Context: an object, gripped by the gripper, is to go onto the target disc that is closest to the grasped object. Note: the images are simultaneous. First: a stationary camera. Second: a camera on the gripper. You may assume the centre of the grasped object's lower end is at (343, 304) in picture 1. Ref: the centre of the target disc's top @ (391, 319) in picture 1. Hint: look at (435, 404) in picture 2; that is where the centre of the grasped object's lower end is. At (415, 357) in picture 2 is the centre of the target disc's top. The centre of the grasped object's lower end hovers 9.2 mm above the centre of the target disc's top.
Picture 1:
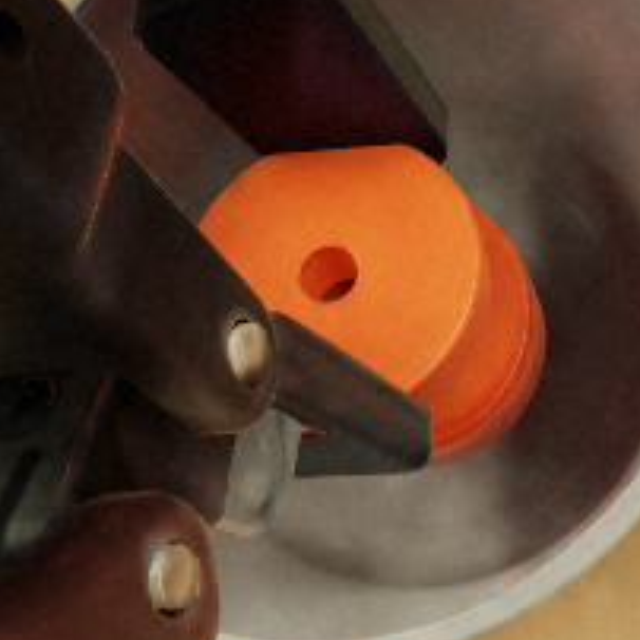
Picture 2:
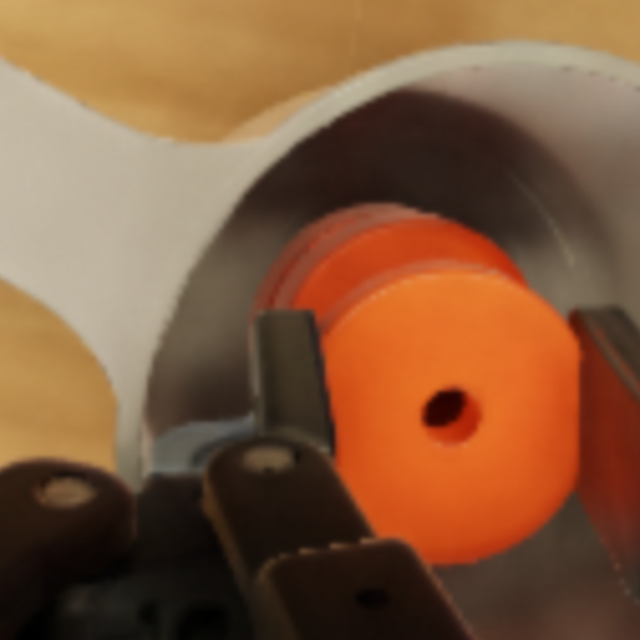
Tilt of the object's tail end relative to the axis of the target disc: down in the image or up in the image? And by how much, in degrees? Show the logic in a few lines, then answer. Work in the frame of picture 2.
Leading end at (435, 404)
10 mm back along its center line: (449, 421)
If it were straight, that would be at (460, 425)
The difference has a component of 4.0 px up in the image
At about 7.86 px/mm, that's 4.0 / 7.86 = 0.5 mm
Its tail end leans asin(0.5 / 10) = 3° that way, so its leading end points down in the image
Answer: up, 3°
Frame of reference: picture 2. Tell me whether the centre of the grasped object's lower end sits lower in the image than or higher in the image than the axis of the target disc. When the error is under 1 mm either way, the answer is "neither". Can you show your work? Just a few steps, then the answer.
Leading end at (435, 404), target disc at (415, 357)
Gap along the axis ≈ 9.2 mm
Pushed straight on, it lands at (413, 387)
Its miss has a component of 29.3 px down in the image
Scale that way ≈ 7.18 px/mm
Offset = 29.3 / 7.18 = 4.1 mm
Answer: lower
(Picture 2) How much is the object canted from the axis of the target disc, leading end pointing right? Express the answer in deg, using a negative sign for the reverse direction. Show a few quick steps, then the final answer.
Leading end at (435, 404)
10 mm back along its center line: (449, 421)
If it were straight, that would be at (460, 425)
The difference has a component of 11.4 px left
At about 7.79 px/mm, that's 11.4 / 7.79 = 1.5 mm
Its tail end leans asin(1.5 / 10) = 9° that way, so its leading end points right
Answer: +9
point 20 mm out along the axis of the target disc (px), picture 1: (349, 280)
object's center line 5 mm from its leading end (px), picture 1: (333, 288)
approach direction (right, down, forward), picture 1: [0.33, 0.10, 0.94]
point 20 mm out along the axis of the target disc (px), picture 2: (464, 394)
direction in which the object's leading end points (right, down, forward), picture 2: [-0.05, -0.01, 1.00]
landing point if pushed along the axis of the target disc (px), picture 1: (362, 320)
